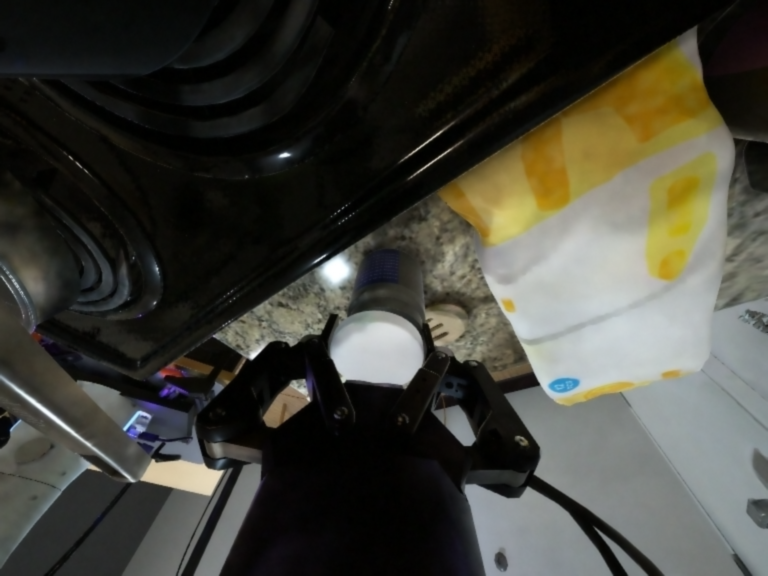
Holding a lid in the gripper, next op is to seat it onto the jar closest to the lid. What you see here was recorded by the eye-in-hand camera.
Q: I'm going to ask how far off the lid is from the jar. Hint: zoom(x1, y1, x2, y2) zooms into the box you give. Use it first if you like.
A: zoom(290, 260, 460, 430)
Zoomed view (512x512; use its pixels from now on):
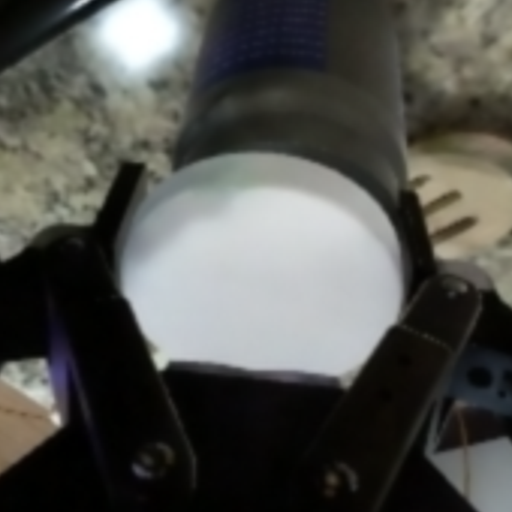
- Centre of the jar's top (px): [284, 228]
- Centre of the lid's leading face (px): [263, 262]
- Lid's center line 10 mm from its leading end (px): [259, 293]
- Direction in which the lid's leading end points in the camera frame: [0.06, -0.51, 0.86]
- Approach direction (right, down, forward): [0.08, -0.61, 0.79]
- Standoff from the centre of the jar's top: 11 mm
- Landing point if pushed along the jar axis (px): [268, 226]
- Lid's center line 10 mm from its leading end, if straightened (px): [259, 297]
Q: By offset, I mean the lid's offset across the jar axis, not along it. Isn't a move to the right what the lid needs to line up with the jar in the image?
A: Yes
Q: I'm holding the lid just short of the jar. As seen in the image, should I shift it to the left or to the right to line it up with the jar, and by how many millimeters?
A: To the right, 4 mm
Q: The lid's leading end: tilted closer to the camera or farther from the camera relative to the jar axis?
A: Farther
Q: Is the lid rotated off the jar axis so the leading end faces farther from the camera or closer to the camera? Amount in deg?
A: 7.1° farther
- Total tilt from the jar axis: 7.1°
